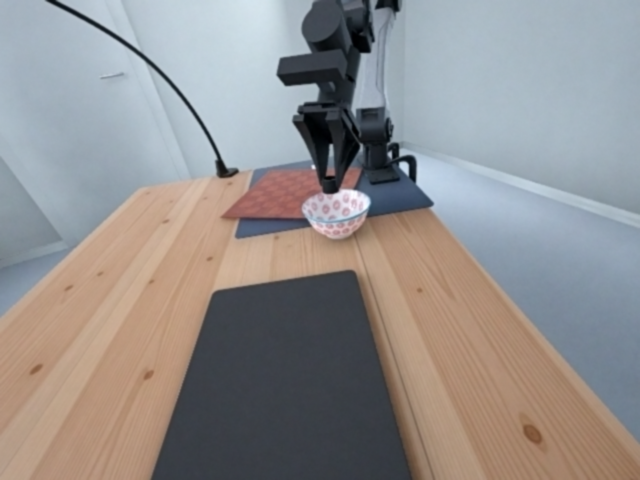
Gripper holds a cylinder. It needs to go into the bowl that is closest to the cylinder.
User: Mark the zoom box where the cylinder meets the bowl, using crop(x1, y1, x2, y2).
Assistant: crop(280, 120, 420, 260)
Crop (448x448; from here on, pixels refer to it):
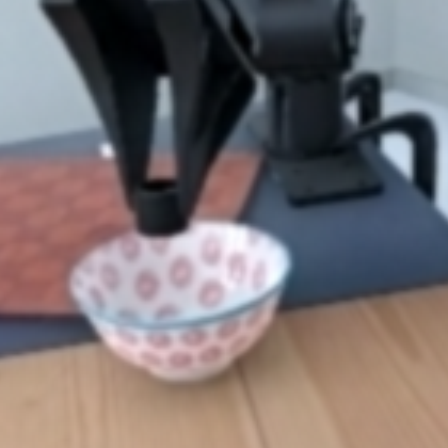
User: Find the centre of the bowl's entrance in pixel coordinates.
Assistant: (179, 267)
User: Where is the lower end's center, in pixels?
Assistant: (162, 230)
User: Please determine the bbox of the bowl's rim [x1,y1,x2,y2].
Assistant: [76, 222, 285, 321]
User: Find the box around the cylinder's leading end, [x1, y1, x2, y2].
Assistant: [135, 221, 189, 239]
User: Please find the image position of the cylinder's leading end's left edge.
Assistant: (135, 232)
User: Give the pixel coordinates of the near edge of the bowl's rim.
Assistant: (186, 320)
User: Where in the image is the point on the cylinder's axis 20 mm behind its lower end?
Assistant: (160, 193)
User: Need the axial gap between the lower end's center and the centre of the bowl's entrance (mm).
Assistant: 21.9 mm
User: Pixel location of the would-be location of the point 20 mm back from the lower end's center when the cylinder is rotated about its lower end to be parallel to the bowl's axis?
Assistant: (158, 195)
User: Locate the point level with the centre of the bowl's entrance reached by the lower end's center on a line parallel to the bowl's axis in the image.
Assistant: (167, 266)
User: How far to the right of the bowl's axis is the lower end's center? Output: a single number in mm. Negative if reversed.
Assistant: -6.5
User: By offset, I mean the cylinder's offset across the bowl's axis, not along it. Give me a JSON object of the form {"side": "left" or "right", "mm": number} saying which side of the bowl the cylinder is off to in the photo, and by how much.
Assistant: {"side": "left", "mm": 6.5}
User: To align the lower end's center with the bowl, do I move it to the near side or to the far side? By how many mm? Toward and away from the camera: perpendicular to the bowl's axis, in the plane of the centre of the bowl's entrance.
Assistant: Unclear from this view: probably between 6.0 mm to the near side and 10.0 mm to the far side. I'd look again from closer, or from another side.
